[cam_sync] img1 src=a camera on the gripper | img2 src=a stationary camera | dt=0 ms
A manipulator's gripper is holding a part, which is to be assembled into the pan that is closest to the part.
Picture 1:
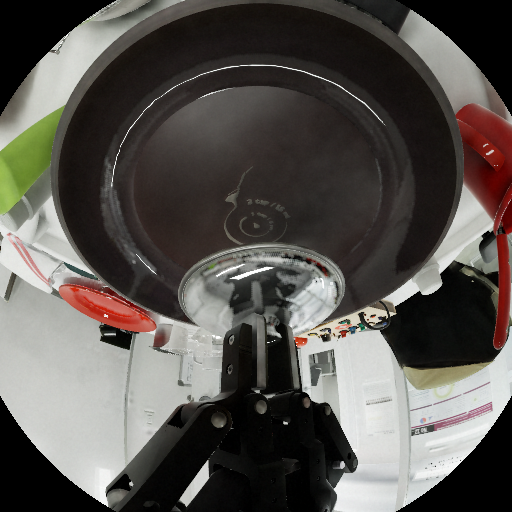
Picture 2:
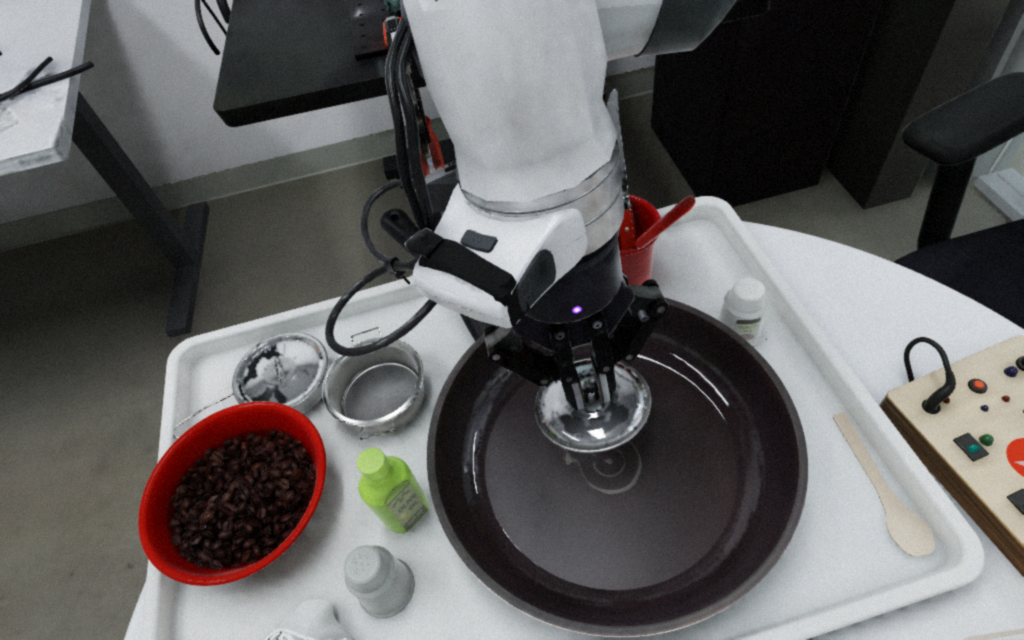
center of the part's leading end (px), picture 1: (262, 305)
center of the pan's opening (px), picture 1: (260, 273)
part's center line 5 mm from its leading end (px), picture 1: (263, 312)
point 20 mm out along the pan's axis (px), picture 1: (260, 298)
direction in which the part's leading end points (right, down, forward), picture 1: [-0.04, -0.69, 0.72]
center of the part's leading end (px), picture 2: (592, 403)
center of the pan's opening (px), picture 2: (607, 431)
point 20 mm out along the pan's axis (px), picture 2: (607, 420)
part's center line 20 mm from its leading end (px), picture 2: (588, 388)
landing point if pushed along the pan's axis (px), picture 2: (592, 421)
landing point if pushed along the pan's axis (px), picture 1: (261, 260)
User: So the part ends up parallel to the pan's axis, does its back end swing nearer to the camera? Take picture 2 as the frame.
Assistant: yes
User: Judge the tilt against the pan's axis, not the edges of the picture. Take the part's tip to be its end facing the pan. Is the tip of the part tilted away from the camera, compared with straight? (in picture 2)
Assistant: No
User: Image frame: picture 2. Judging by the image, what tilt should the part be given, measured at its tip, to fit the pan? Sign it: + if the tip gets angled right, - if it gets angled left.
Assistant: -7°
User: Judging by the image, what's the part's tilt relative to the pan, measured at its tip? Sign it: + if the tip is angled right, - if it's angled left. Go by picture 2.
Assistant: 7°
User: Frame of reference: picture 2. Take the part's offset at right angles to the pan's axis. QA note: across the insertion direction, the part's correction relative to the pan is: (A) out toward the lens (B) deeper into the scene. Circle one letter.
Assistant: A
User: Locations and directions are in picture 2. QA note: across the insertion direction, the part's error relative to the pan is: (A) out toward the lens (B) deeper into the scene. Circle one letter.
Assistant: B
